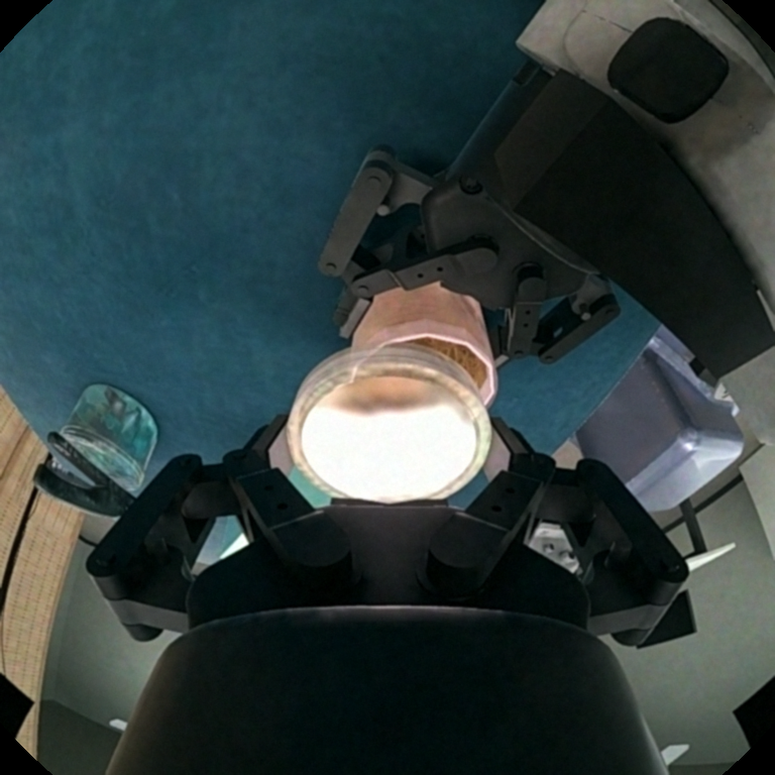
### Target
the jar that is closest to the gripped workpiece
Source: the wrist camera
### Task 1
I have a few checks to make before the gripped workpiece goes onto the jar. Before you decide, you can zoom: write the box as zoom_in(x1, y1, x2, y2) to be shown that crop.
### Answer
zoom_in(70, 150, 510, 590)
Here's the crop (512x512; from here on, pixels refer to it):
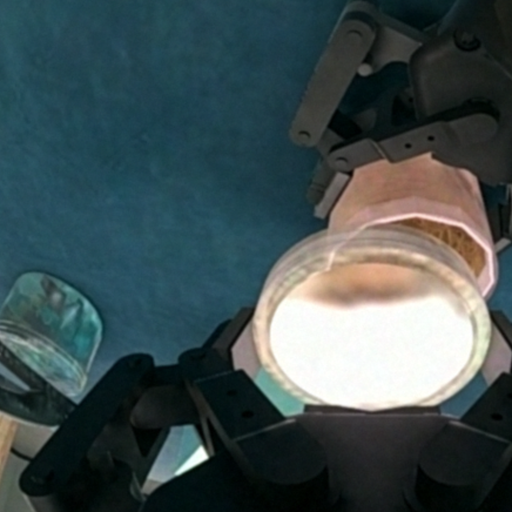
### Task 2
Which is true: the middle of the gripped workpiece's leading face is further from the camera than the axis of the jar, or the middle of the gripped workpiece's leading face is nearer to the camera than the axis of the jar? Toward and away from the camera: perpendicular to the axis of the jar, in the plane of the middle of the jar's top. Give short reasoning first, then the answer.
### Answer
Leading end at (371, 321), jar at (407, 282)
Gap along the axis ≈ 29.2 mm
Pushed straight on, it lands at (371, 265)
Its miss has a component of 18.1 px nearer to the camera
Scale that way ≈ 1.6 px/mm
Offset = 18.1 / 1.6 = 11.3 mm
=> nearer
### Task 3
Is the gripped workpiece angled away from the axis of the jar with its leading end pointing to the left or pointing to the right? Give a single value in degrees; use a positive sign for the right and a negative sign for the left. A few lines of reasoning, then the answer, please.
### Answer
Leading end at (371, 321)
10 mm back along its center line: (371, 340)
If it were straight, that would be at (371, 343)
The difference has a component of 0.3 px to the right
At about 2.81 px/mm, that's 0.3 / 2.81 = 0.1 mm
Its back end leans asin(0.1 / 10) = 1° that way, so its leading end points to the left
=> -1
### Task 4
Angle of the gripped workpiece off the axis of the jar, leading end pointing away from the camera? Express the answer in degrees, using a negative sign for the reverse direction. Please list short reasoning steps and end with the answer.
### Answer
If it were straight, the gripped workpiece would be seen about 53° from end-on
It's seen about 42° from end-on
Its back end leans 53 - 42 = 11° nearer to the camera, so its leading end points further from the camera
=> 11
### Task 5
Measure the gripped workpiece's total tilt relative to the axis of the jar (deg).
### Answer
11°
